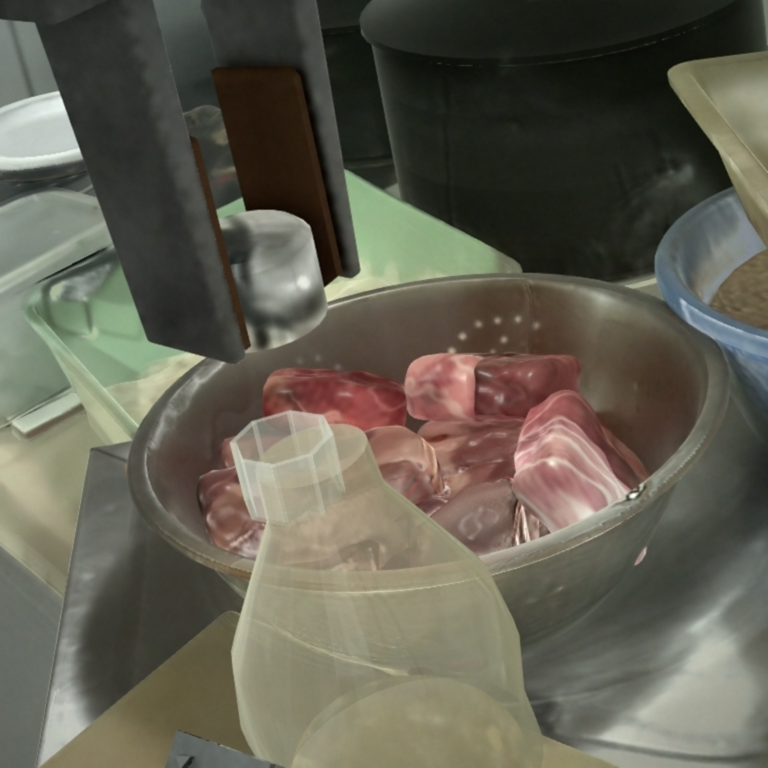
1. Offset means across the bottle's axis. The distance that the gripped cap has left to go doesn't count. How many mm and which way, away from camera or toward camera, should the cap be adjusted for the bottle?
2.9 mm away from the camera.
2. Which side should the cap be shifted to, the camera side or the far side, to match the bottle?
The far side, 2.9 mm.
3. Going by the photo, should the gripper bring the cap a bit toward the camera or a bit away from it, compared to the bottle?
A bit away from the camera, 2.9 mm.
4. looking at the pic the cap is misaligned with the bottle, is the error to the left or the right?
to the right
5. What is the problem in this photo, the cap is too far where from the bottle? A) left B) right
B
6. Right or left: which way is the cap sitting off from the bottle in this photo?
right
